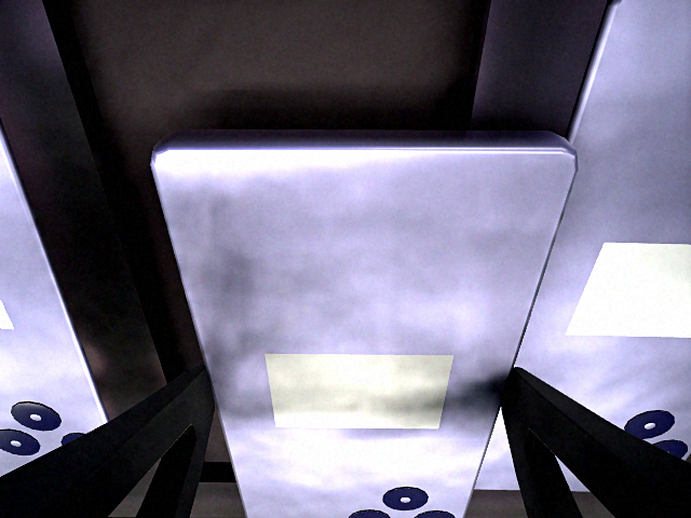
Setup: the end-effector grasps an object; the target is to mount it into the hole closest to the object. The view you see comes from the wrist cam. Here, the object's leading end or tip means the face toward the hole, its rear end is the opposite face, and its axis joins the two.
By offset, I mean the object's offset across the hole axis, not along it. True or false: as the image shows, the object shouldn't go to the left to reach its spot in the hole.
False
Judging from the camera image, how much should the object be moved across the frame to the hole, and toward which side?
19.3 mm toward the left
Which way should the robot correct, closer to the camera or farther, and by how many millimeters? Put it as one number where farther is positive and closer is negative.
-25.1 mm
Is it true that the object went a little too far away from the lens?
Yes
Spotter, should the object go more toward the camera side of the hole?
Yes
